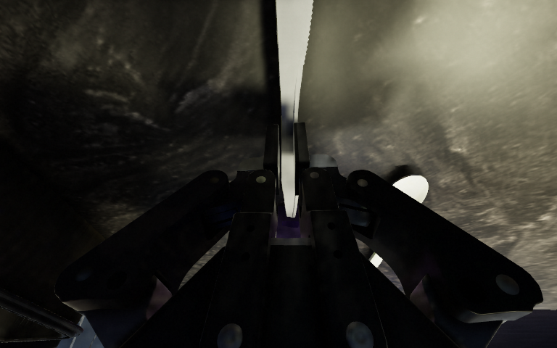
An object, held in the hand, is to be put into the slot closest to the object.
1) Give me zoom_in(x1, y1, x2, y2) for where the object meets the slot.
zoom_in(240, 130, 340, 230)
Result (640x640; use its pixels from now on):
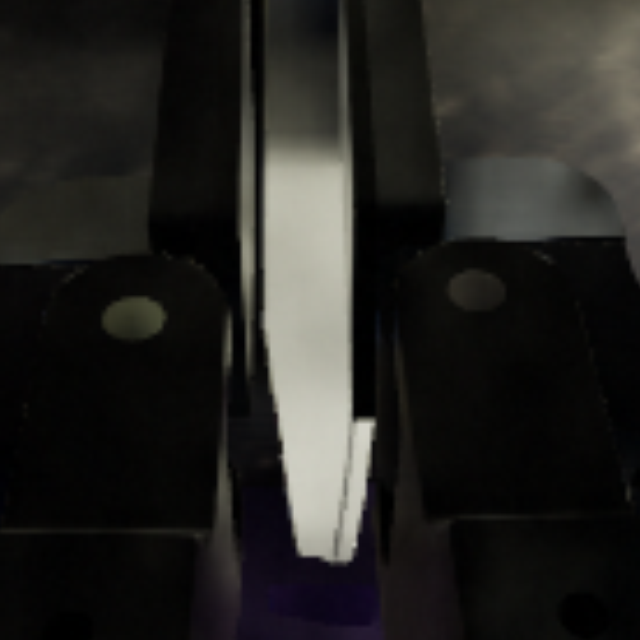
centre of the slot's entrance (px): (321, 605)
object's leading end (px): (324, 553)
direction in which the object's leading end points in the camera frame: [0.03, 0.81, 0.59]
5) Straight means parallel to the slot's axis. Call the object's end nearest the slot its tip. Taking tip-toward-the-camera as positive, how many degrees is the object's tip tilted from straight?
4 degrees
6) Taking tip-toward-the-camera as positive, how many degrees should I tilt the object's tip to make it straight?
-4 degrees
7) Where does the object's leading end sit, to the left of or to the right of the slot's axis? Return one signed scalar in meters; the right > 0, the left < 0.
0.0006
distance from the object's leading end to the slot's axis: 0.0007 m
